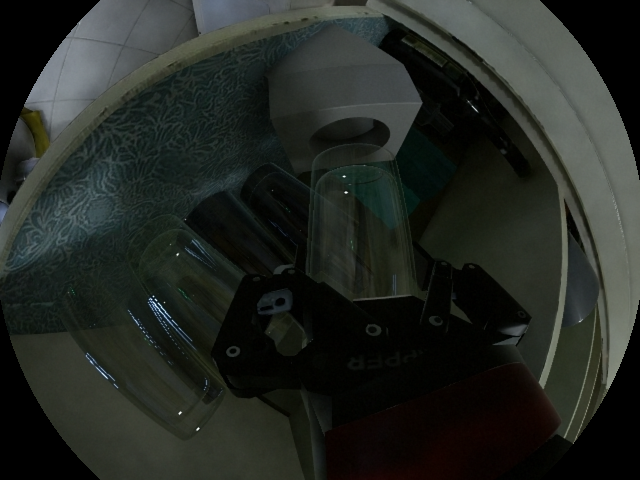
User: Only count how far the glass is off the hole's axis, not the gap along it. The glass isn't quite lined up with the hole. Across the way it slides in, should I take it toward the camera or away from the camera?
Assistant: away
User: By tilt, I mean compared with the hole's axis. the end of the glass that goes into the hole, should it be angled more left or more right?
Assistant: left
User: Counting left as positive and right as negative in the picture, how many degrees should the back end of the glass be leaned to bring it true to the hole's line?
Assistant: -6.6°
